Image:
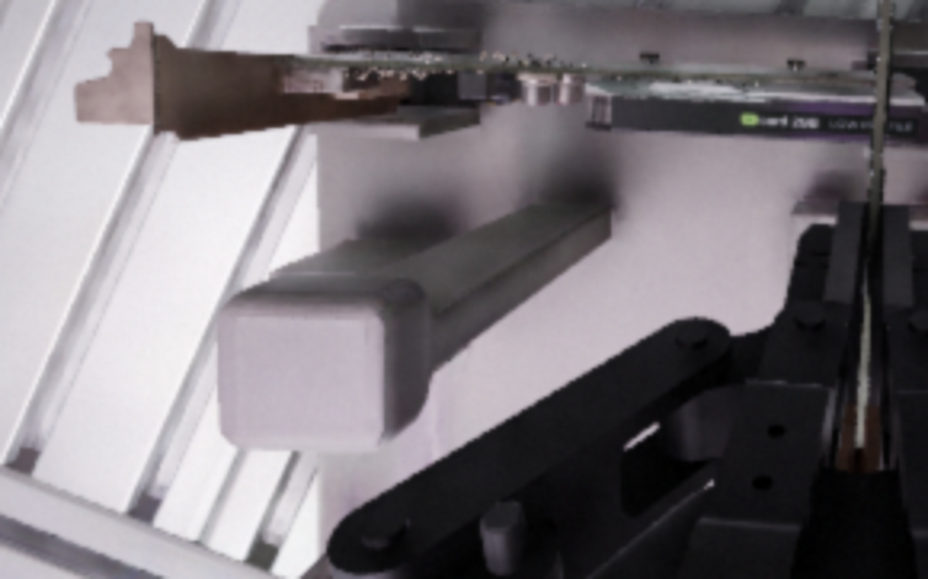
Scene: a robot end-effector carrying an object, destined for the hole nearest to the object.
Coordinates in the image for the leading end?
(861, 392)
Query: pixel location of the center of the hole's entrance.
(858, 450)
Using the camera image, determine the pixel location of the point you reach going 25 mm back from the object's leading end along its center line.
(865, 330)
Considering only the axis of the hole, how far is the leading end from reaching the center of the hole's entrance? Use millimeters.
24 mm
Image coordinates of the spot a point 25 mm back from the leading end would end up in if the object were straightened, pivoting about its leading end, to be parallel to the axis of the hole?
(866, 307)
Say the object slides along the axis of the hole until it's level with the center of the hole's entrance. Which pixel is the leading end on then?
(857, 466)
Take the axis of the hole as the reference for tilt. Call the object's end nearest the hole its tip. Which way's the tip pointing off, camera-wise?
Away from the camera.
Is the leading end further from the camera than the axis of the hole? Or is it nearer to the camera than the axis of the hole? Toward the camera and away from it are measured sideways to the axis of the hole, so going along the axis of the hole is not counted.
Nearer
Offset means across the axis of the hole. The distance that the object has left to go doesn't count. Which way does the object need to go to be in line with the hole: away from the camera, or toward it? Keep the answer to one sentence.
It needs to go away from the camera.
